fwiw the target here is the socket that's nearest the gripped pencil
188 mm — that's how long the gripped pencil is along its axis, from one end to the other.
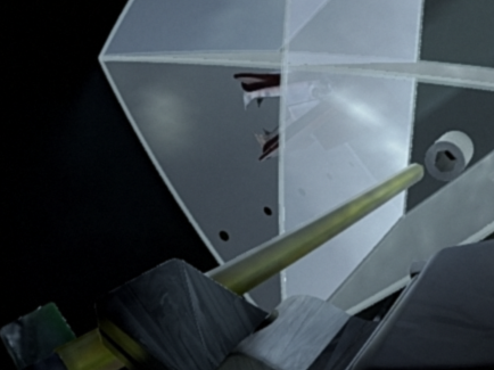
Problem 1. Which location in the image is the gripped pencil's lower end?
(424, 166)
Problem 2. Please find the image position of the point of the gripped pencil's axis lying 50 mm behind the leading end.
(379, 193)
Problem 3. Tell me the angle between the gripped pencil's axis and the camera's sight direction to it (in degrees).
23.2°
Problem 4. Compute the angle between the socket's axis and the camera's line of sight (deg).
17.6°
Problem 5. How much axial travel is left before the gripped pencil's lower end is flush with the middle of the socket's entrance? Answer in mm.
33.0 mm
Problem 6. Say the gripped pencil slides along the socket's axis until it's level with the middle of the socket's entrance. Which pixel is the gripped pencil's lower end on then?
(439, 152)
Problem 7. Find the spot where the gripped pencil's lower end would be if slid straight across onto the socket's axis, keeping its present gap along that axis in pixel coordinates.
(430, 176)
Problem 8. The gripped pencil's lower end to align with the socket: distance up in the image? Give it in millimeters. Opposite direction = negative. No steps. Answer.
-5.0
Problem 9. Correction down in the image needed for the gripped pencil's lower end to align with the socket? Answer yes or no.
Yes
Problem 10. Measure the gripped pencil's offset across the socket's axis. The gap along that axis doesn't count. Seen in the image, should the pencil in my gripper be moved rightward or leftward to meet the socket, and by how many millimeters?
Rightward, 3.1 mm
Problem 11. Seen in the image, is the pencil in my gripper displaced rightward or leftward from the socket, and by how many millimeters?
Leftward, 3.1 mm
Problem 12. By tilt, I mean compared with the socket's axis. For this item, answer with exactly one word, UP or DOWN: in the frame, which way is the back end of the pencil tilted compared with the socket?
UP
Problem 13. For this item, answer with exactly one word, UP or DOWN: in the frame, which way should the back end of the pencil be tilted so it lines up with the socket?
DOWN
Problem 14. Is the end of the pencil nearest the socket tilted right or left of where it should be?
right
